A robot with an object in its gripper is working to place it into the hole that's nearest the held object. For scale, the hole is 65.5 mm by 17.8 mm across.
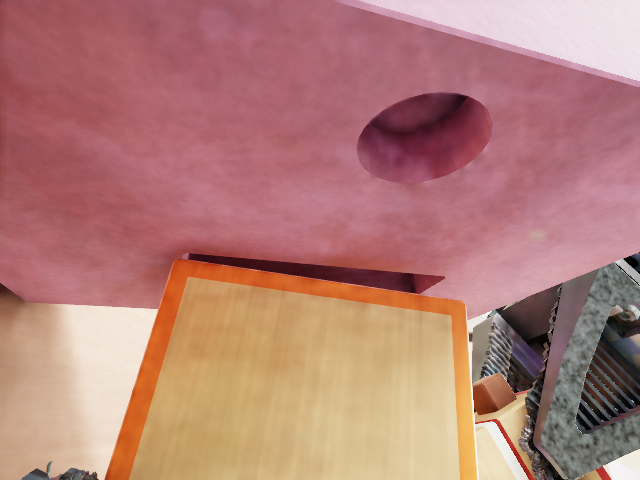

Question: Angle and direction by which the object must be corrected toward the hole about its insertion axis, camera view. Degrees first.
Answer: 9° clockwise
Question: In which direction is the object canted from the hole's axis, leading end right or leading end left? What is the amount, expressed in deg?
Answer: 7° right
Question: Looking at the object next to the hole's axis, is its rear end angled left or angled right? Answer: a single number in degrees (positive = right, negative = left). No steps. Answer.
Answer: -7
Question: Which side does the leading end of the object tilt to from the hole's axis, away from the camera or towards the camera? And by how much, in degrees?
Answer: 1° away
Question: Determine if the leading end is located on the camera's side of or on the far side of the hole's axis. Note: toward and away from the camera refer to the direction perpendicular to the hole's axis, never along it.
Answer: camera's side
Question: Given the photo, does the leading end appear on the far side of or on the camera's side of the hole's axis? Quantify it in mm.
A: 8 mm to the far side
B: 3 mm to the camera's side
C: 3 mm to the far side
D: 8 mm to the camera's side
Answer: D
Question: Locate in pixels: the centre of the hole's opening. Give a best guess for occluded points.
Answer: (317, 278)
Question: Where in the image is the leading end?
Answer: (319, 290)
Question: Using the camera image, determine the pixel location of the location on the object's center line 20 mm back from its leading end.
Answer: (309, 381)
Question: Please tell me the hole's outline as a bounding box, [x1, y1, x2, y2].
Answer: [181, 252, 448, 297]
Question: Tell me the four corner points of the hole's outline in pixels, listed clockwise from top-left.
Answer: (181, 252), (448, 276), (414, 297), (185, 280)
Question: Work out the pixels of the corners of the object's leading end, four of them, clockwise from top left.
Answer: (173, 255), (468, 299), (438, 318), (187, 281)
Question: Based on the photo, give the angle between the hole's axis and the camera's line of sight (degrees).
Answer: 70
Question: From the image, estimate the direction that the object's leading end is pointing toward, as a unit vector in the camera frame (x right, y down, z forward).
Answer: [0.11, -0.88, 0.45]
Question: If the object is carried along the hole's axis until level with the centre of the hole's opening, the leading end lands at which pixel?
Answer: (319, 266)
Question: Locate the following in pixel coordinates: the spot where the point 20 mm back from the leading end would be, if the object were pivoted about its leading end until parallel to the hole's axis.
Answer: (321, 382)
